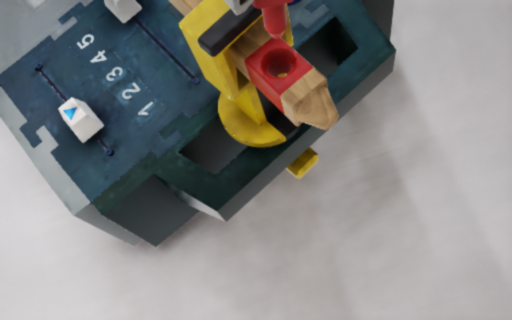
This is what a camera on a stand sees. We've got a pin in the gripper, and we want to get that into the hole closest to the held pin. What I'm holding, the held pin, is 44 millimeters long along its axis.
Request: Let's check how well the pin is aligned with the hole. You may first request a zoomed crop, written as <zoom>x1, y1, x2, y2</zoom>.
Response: <zoom>230, 0, 370, 140</zoom>
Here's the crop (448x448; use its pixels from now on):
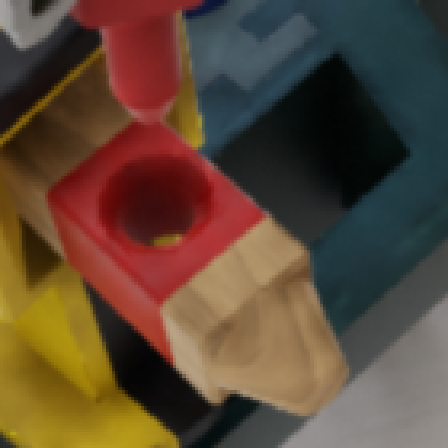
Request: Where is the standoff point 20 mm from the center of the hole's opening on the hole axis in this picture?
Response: (130, 94)
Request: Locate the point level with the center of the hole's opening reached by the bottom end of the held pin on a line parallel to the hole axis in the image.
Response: (173, 220)
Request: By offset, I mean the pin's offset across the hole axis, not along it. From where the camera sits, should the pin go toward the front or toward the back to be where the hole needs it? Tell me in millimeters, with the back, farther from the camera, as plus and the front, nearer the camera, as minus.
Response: +2.7 mm
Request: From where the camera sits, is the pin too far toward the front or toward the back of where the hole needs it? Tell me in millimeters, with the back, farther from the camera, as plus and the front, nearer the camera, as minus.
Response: -2.7 mm
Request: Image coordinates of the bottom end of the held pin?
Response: (151, 112)
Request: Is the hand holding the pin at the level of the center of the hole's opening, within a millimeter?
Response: no
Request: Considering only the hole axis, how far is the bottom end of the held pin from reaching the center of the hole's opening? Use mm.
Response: 19.9 mm
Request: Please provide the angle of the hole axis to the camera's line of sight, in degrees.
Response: 33°
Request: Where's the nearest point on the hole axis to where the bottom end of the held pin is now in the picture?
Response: (130, 94)
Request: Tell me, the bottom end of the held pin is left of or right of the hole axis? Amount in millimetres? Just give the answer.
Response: right, 1.6 mm
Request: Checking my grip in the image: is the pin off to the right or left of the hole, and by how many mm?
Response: Right, 1.6 mm
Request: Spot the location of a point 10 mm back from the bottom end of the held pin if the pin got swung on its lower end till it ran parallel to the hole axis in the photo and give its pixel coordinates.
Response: (137, 48)
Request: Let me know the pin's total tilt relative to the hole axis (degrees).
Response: 4°
